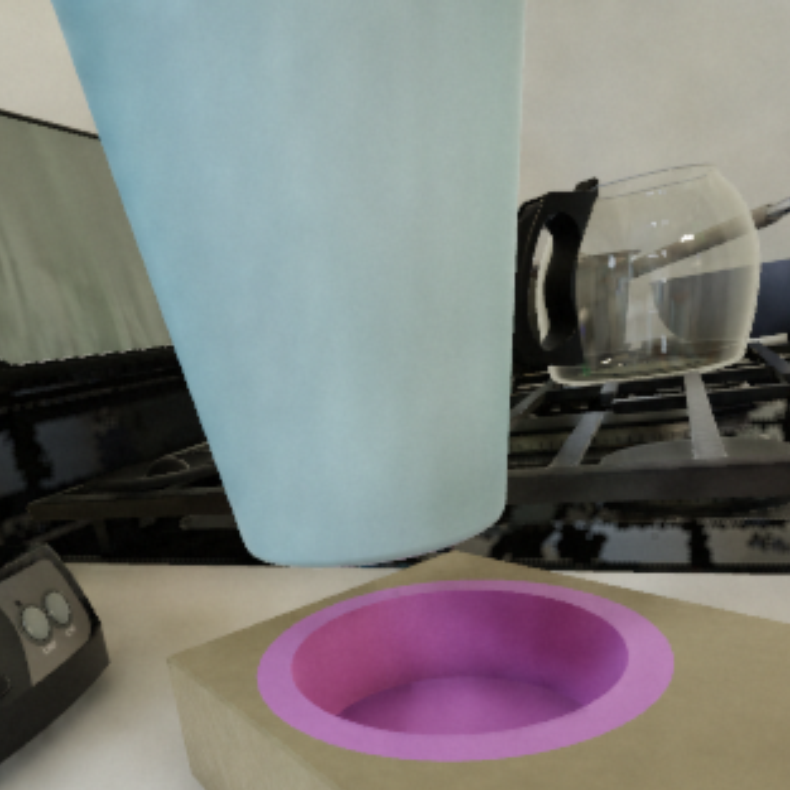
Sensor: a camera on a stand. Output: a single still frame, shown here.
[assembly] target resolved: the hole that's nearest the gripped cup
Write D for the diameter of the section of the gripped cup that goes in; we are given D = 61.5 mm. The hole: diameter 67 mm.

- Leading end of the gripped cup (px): (371, 527)
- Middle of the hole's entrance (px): (448, 647)
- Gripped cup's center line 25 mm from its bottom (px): (353, 413)
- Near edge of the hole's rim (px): (467, 734)
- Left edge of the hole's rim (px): (292, 660)
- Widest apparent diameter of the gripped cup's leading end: 258 px
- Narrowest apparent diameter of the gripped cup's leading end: 68 px
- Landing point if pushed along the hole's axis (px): (385, 634)
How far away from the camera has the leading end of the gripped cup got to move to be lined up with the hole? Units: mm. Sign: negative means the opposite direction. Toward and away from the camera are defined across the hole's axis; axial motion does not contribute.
-9.6
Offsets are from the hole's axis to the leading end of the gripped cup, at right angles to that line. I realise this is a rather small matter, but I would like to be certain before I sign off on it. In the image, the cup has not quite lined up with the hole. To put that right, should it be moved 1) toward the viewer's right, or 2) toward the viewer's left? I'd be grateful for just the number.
1
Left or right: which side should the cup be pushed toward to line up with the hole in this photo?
right
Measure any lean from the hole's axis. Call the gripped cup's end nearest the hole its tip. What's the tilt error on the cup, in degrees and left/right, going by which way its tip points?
2° right
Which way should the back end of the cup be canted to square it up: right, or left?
It should be canted right.
